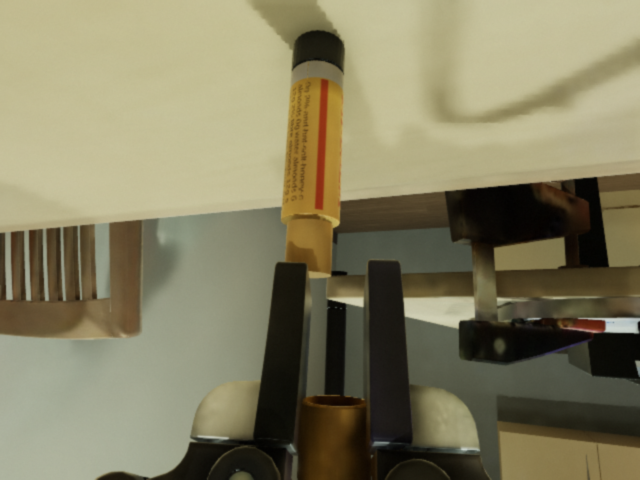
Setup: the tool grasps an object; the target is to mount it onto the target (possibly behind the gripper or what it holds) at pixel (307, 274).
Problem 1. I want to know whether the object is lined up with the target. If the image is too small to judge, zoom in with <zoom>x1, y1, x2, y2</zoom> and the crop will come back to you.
<zoom>170, 170, 480, 480</zoom>
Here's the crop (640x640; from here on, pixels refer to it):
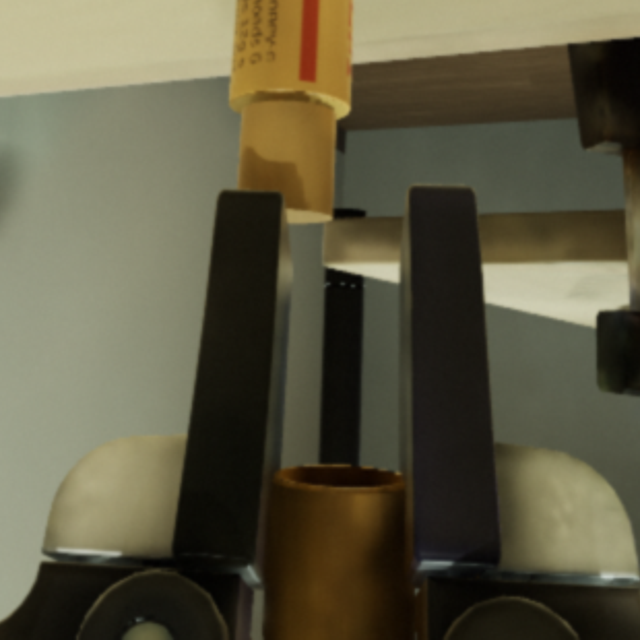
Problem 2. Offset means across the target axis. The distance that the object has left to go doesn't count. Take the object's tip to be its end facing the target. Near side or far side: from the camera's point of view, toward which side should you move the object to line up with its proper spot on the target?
Far side
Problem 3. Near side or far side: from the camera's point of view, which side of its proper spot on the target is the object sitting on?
Near side
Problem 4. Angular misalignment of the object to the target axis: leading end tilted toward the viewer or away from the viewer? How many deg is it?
0°
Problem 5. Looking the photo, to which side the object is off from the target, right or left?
Right
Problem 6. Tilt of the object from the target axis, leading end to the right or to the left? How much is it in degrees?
Left, 1°
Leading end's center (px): (341, 475)
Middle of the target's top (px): (284, 216)
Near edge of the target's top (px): (282, 209)
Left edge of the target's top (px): (235, 214)
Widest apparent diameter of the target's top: 97 px
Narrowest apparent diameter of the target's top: 14 px
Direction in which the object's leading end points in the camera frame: [0.03, -0.97, 0.23]
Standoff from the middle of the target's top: 28 mm
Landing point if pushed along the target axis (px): (349, 212)
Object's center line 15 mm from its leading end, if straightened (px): (336, 635)
